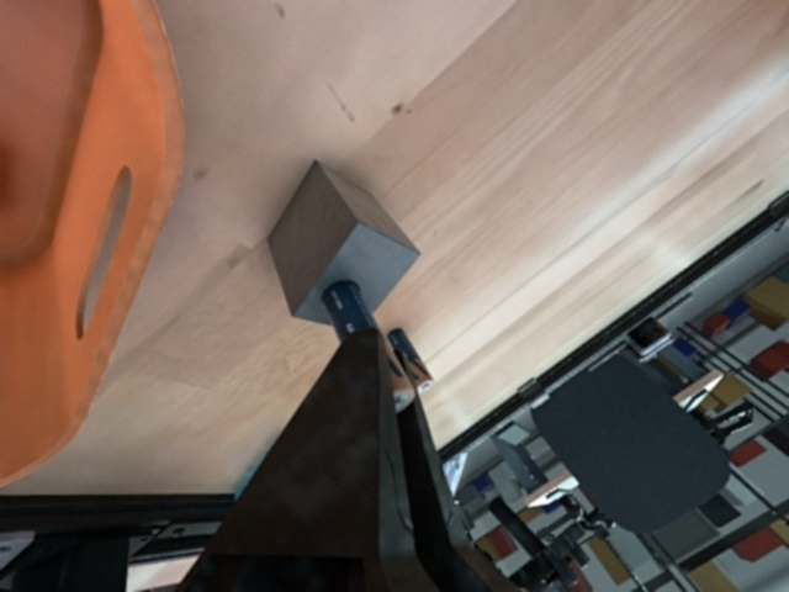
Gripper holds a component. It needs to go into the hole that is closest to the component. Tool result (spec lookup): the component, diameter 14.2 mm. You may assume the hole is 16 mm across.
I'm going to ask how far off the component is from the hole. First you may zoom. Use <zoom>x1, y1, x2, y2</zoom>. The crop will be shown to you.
<zoom>270, 230, 400, 360</zoom>
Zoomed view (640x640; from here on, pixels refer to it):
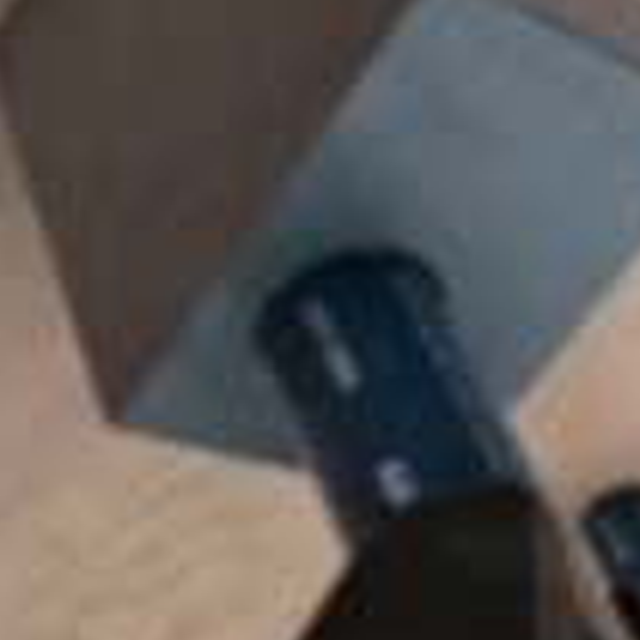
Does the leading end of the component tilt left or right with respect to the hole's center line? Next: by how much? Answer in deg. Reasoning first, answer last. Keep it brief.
Leading end at (345, 317)
10 mm back along its center line: (388, 404)
If it were straight, that would be at (388, 404)
The difference has a component of 0.4 px left
At about 13.88 px/mm, that's 0.4 / 13.88 = 0.0 mm
Its rear end leans asin(0.0 / 10) = 0° that way
Final answer: 0°
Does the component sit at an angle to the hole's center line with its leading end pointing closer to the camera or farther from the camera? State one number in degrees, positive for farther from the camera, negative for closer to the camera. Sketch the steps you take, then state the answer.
Leading end at (345, 317)
10 mm back along its center line: (388, 404)
If it were straight, that would be at (388, 404)
The difference has a component of 0.3 px farther from the camera
At about 9.1 px/mm, that's 0.3 / 9.1 = 0.0 mm
Its rear end leans asin(0.0 / 10) = 0° that way
Final answer: 0
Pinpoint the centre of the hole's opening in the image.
(351, 327)
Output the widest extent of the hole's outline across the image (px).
208
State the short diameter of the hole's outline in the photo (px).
144
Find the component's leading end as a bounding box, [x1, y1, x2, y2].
[254, 245, 433, 386]
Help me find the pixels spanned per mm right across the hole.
13.0
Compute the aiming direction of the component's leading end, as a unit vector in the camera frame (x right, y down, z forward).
[-0.41, -0.64, 0.64]
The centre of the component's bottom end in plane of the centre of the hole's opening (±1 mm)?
yes
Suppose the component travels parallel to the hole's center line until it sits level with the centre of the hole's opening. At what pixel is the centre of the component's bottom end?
(343, 313)
